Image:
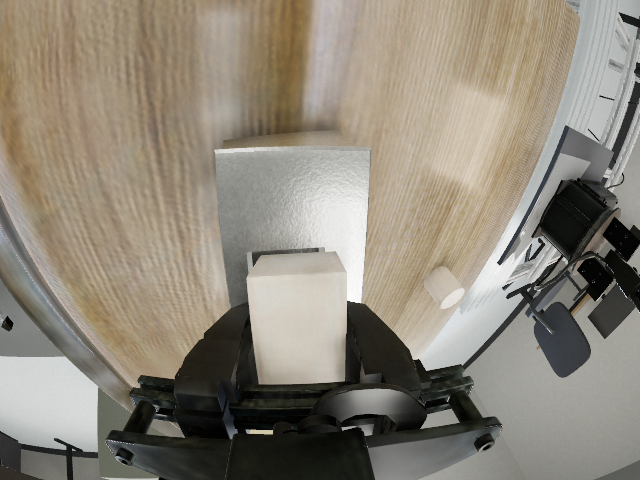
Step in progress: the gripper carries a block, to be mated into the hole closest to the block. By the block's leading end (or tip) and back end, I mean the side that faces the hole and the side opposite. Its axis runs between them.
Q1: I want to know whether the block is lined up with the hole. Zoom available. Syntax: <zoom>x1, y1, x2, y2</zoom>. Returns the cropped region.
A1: <zoom>190, 150, 450, 410</zoom>
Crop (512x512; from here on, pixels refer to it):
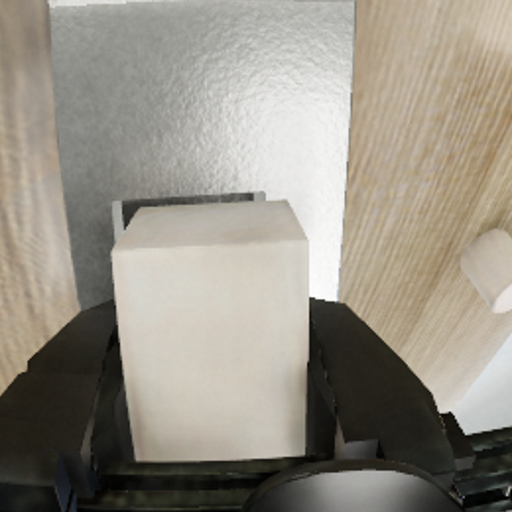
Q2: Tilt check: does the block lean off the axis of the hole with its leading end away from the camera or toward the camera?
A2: away
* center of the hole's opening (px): [194, 326]
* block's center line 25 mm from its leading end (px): [218, 405]
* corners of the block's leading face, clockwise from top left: [138, 203], [288, 199], [288, 456], [161, 460]
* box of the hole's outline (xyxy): [111, 191, 265, 429]
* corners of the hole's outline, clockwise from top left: [111, 197], [265, 191], [261, 422], [139, 429]
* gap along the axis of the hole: 0.72 cm
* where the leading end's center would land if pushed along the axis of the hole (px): [216, 325]
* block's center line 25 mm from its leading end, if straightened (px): [231, 427]
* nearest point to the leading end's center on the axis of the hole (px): [196, 346]
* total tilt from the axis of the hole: 13°
